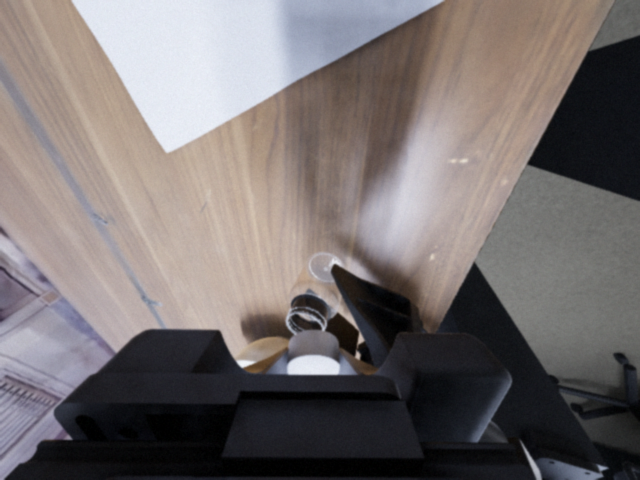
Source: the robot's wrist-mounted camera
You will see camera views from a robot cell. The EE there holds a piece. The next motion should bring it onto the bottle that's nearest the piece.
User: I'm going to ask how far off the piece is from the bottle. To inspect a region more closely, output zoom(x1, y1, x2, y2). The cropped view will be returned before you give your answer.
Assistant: zoom(270, 290, 390, 410)
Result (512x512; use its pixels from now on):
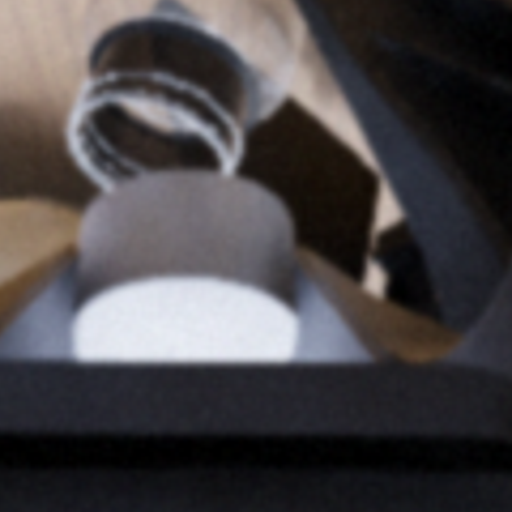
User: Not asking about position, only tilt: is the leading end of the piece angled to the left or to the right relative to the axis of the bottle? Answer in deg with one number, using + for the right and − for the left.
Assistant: -15
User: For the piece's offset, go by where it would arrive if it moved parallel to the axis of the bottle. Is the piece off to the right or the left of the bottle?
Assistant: It's off to the right.
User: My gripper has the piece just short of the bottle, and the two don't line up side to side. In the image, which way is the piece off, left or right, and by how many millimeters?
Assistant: Right, 11.6 mm
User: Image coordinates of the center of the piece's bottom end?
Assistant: (191, 230)
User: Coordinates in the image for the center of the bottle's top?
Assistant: (147, 158)
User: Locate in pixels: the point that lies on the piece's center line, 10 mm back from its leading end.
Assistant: (191, 289)
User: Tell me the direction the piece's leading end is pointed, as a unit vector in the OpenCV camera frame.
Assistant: [-0.01, -0.54, 0.84]
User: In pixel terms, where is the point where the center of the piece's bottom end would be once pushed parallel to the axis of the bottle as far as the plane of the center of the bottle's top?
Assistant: (207, 175)
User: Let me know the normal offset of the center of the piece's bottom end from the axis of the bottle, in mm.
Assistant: 11.7
